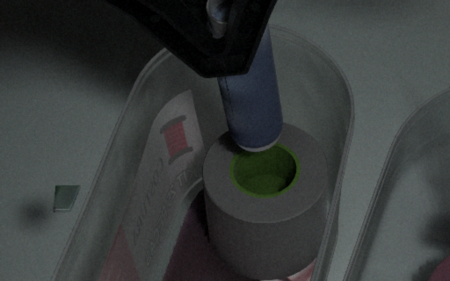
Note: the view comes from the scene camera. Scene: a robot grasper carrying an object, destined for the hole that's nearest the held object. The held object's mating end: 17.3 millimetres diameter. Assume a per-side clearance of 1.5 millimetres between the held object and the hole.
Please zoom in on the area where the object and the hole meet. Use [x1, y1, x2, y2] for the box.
[140, 30, 360, 250]
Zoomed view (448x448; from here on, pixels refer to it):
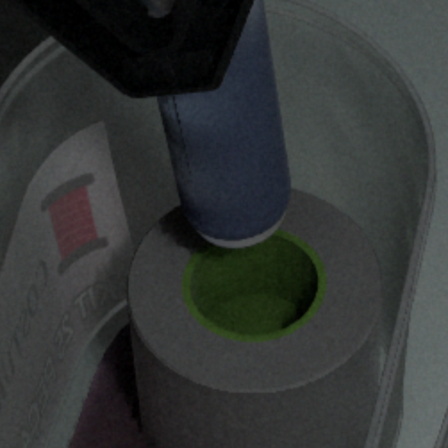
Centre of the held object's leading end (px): (239, 211)
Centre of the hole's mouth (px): (254, 282)
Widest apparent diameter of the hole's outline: 128 px
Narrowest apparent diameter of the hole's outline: 102 px
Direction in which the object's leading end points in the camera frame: [0.11, 0.57, 0.82]
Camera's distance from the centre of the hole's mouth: 33.8 cm

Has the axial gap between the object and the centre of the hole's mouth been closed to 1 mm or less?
No
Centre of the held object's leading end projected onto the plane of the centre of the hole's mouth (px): (241, 268)
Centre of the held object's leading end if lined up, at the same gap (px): (251, 226)

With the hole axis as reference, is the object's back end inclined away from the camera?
No

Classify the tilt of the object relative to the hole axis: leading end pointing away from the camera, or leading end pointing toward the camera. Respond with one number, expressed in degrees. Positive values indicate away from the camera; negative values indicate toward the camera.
2.3

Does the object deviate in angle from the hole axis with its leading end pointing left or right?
Right

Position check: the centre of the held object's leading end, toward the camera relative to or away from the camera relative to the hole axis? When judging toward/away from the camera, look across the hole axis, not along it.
Away
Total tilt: 4.0°
